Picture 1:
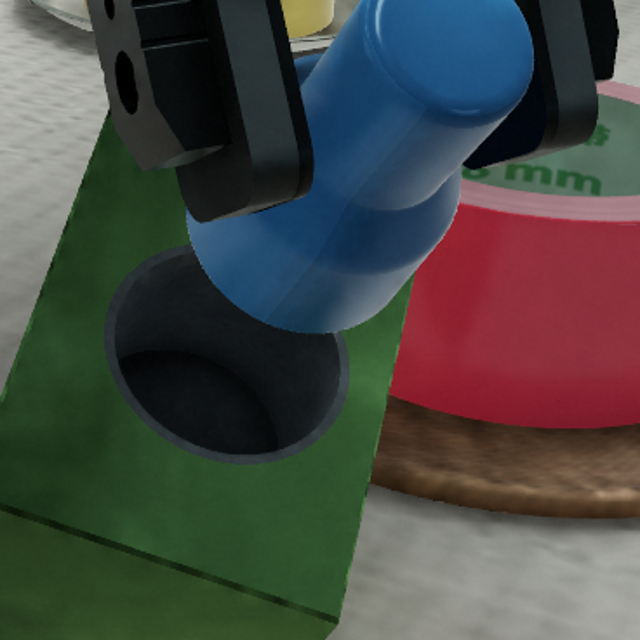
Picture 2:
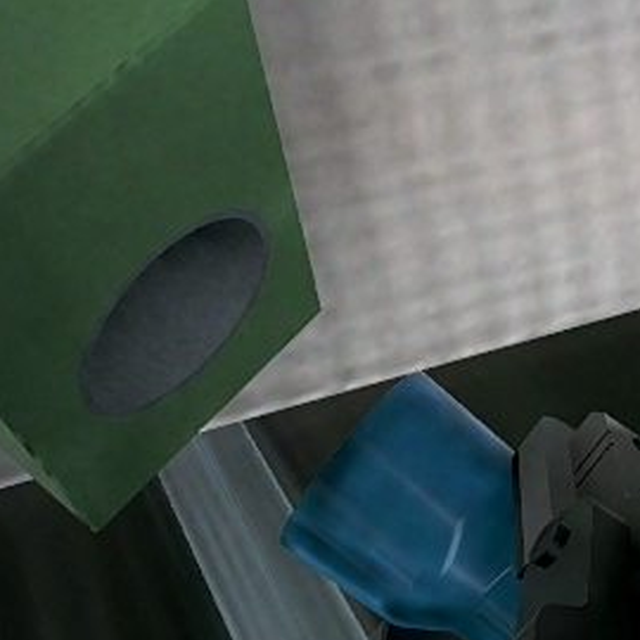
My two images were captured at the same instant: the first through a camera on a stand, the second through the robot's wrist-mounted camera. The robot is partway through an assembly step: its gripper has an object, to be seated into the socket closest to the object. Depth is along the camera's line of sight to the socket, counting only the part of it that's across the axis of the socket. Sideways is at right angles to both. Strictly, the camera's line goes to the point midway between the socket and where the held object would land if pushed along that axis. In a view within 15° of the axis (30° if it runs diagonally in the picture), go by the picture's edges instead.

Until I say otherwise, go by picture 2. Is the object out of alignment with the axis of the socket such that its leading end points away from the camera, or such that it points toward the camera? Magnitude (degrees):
Toward, 10.2 deg
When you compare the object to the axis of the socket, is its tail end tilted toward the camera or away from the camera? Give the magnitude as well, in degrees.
Away, 10.2 deg
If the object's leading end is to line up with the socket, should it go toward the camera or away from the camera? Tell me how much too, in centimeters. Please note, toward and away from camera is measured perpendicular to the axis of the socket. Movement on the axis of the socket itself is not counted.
0.0 cm
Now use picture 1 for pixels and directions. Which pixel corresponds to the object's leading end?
(300, 223)
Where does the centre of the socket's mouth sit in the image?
(229, 349)
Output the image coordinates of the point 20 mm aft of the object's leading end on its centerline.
(357, 152)
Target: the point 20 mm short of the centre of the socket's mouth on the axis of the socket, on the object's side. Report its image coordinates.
(273, 273)
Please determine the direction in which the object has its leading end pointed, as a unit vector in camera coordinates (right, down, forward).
[-0.34, 0.33, 0.88]
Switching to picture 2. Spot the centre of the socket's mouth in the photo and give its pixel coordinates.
(179, 315)
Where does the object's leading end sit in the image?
(351, 456)
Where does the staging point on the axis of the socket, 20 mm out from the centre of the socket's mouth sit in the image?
(286, 402)
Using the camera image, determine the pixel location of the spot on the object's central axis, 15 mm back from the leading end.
(440, 526)
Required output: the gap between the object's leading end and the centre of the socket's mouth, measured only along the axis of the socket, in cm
3.2 cm
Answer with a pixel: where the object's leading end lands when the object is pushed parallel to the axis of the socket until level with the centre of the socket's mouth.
(179, 316)
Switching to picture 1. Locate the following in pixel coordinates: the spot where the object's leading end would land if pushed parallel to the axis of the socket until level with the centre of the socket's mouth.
(228, 350)
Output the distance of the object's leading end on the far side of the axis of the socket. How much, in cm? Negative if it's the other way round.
0.0
